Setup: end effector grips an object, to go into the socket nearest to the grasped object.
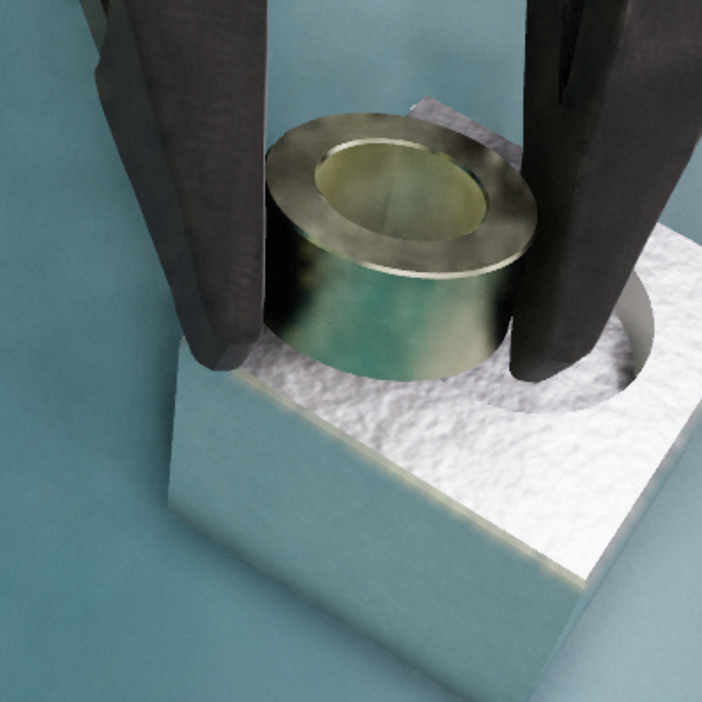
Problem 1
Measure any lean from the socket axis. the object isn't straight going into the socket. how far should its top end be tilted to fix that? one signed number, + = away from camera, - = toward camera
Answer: -12°
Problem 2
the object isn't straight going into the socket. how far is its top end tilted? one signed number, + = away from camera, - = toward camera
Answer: +12°
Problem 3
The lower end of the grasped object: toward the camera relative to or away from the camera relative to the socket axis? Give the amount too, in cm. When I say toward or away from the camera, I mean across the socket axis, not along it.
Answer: Toward, 0.9 cm
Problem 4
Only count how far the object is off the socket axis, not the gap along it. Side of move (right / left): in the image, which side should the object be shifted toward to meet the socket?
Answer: Right
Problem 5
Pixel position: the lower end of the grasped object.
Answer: (378, 294)
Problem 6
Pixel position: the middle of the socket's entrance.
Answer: (522, 302)
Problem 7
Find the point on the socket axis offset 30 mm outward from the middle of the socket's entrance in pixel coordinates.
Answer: (602, 75)
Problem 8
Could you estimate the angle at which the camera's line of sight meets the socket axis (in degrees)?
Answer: 42 deg
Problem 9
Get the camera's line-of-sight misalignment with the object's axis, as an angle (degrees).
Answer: 53 deg
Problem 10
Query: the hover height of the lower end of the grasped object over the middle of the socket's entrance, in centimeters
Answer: 0.6 cm
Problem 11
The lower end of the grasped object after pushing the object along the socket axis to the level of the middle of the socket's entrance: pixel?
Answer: (369, 332)
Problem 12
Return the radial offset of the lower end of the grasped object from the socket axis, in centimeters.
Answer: 1.6 cm
